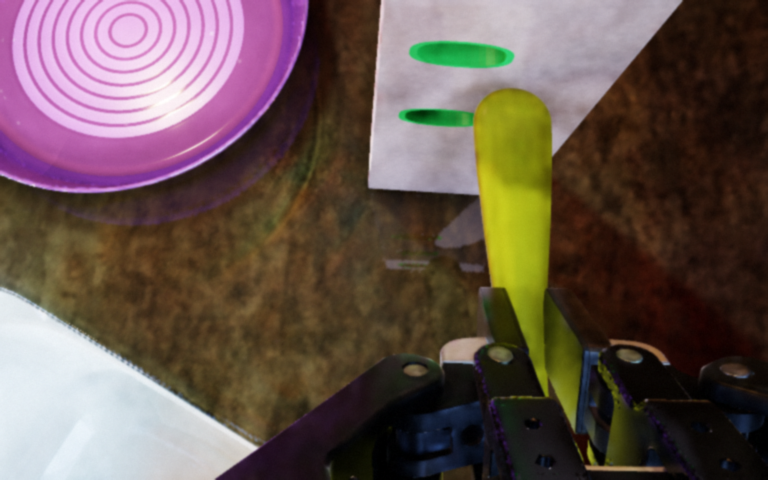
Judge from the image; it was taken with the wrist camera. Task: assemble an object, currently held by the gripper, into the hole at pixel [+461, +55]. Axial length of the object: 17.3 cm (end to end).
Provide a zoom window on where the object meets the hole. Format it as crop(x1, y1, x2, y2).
crop(280, 0, 740, 460)
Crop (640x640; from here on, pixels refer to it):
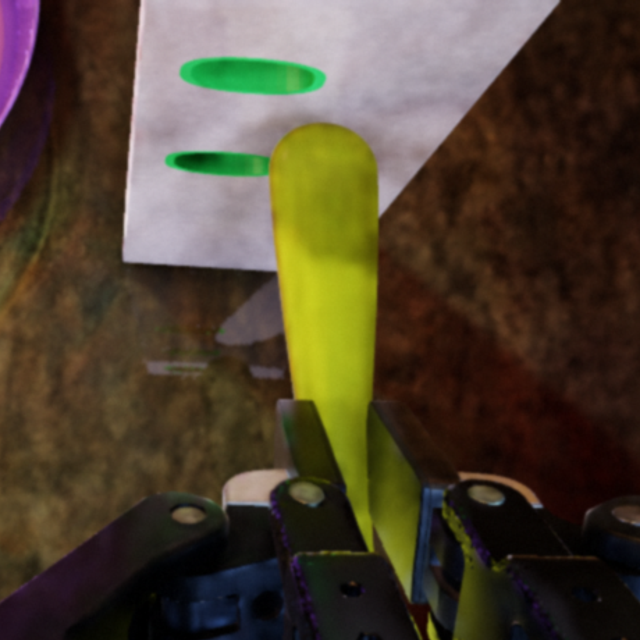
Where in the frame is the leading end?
(320,123)
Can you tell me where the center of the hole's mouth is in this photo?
(252,76)
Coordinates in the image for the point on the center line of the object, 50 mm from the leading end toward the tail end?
(329,356)
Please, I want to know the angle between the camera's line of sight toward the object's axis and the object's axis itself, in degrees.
69°
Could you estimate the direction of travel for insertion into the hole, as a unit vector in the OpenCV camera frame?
[0.05, -0.97, 0.25]
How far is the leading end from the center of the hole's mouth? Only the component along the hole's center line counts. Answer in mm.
4.0 mm
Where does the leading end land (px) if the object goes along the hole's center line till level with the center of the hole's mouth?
(320,106)
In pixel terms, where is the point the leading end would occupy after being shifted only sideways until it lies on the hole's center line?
(252,94)
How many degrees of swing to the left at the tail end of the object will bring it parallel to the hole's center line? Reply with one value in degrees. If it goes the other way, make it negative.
2
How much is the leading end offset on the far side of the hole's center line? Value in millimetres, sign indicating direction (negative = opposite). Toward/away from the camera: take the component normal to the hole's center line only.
13.0
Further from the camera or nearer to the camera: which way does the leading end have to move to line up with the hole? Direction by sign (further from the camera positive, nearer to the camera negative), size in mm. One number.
-13.0
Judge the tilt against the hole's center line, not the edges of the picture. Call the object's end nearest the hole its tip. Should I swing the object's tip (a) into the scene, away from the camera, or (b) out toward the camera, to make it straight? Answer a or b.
a
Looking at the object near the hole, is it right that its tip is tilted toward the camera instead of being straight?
Yes
